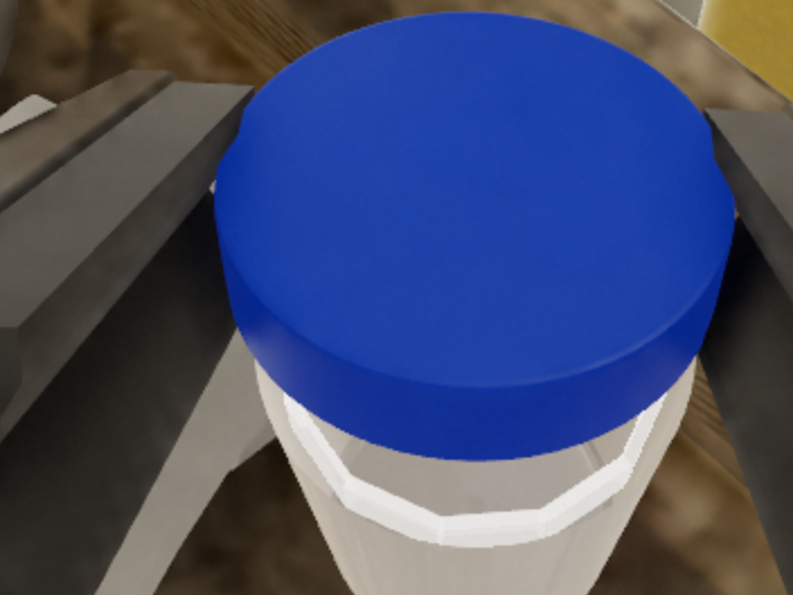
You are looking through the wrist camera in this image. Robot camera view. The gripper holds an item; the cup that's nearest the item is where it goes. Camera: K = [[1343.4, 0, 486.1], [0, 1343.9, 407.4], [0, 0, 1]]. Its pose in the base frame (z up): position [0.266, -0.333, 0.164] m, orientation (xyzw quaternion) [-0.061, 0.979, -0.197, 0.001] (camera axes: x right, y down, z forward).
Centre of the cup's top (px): x=475, y=343
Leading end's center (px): x=473, y=255
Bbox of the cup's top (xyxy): [281, 178, 668, 527]
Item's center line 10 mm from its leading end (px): x=476, y=179
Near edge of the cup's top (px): x=470, y=532
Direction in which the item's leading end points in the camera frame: [-0.04, 0.57, 0.82]
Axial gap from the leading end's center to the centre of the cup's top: 11.8 mm
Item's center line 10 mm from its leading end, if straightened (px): x=474, y=199
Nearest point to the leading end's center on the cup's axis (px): x=477, y=288
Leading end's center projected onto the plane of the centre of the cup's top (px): x=471, y=313
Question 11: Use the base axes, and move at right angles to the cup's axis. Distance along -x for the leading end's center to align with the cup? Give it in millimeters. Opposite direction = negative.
0.8
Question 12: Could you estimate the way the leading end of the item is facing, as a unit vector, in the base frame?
[-0.01, 0.22, -0.98]
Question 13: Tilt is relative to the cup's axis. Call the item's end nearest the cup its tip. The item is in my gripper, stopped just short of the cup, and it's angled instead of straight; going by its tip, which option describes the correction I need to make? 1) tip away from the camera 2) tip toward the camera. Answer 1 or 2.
1
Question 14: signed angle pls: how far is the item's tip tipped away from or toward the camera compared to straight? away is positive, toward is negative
-12°
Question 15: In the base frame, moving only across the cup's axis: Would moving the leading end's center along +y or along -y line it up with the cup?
+y
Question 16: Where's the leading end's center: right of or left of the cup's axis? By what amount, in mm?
0.5 mm left
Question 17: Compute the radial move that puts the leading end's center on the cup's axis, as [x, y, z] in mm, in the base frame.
[-0.8, 3.3, 0.0]
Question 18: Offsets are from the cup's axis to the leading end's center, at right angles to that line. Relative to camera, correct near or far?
Near
